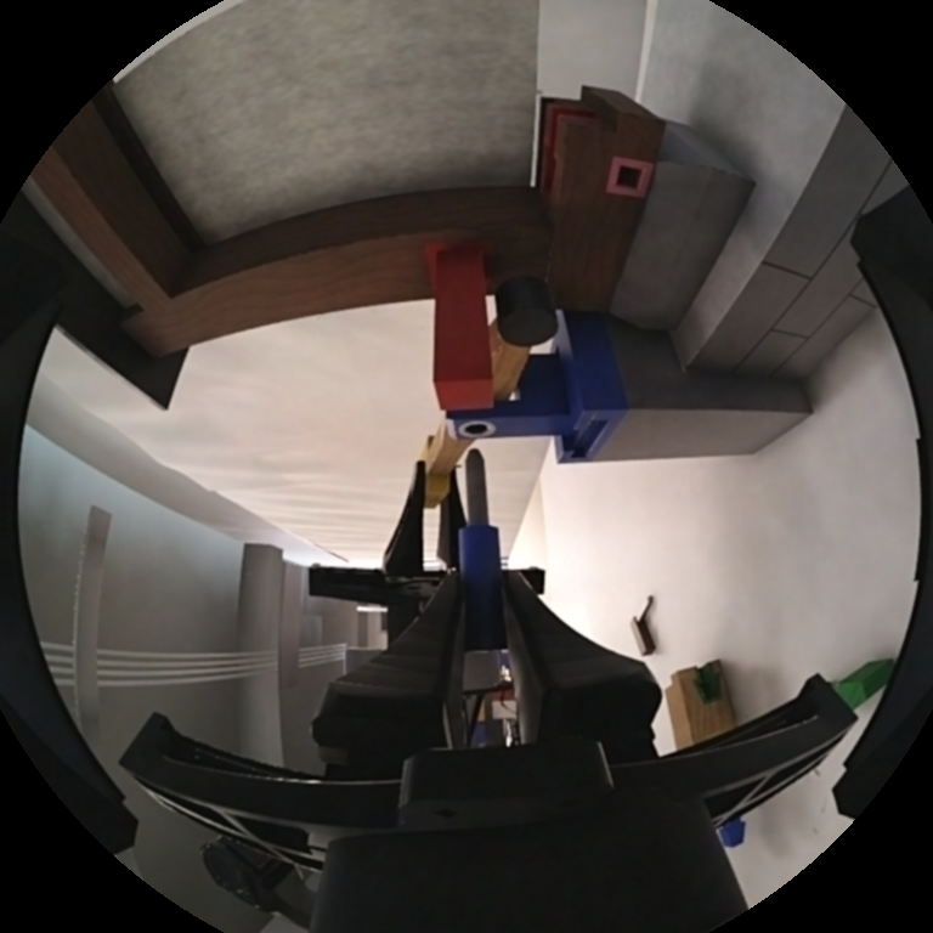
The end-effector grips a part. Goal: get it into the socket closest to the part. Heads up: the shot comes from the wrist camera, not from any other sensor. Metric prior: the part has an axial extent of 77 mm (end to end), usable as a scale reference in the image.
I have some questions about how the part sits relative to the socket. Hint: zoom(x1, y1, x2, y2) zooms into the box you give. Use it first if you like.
zoom(420, 400, 550, 530)
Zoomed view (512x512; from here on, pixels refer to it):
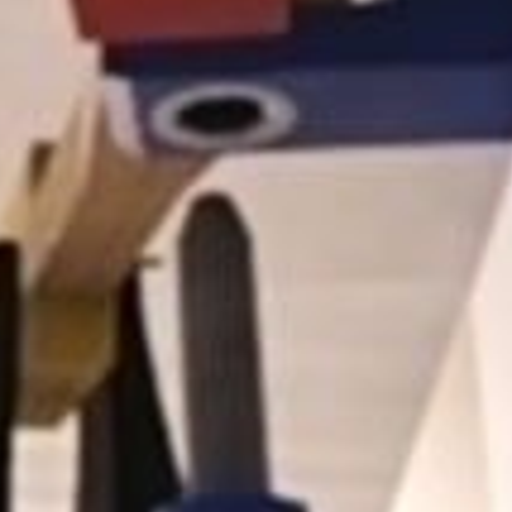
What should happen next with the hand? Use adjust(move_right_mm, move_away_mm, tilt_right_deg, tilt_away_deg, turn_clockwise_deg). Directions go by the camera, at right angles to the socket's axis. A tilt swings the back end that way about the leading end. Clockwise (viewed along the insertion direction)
adjust(1.7, -2.6, 0, 11, 0)
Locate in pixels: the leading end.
(211, 200)
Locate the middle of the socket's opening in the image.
(223, 117)
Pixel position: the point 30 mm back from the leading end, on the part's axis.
(228, 474)
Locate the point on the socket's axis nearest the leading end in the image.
(227, 189)
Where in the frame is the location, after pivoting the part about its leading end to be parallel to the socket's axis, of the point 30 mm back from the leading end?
(227, 490)
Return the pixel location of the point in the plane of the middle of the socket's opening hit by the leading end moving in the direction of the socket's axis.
(207, 128)
